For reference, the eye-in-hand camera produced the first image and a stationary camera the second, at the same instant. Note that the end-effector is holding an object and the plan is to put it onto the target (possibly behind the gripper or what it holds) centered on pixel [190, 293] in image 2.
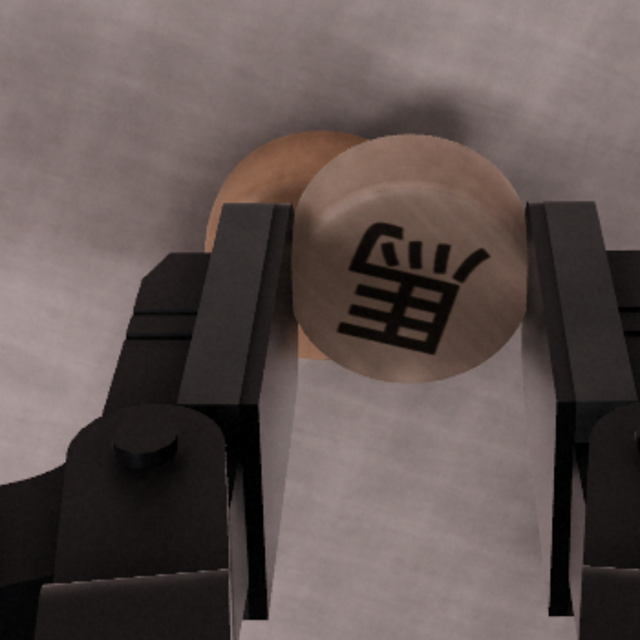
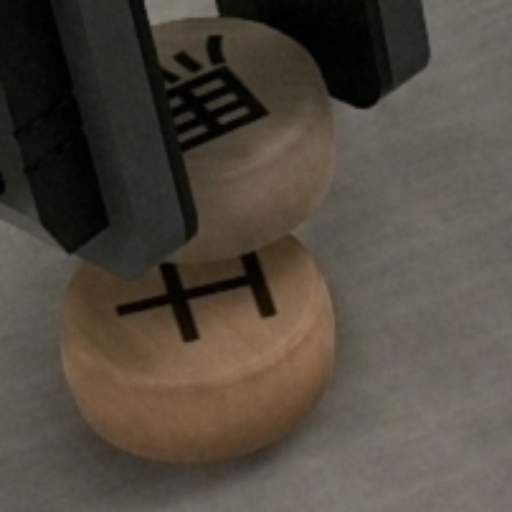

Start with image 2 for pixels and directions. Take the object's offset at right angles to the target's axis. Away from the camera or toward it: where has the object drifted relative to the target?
Away from it
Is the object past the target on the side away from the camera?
Yes
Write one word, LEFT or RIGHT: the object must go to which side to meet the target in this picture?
LEFT
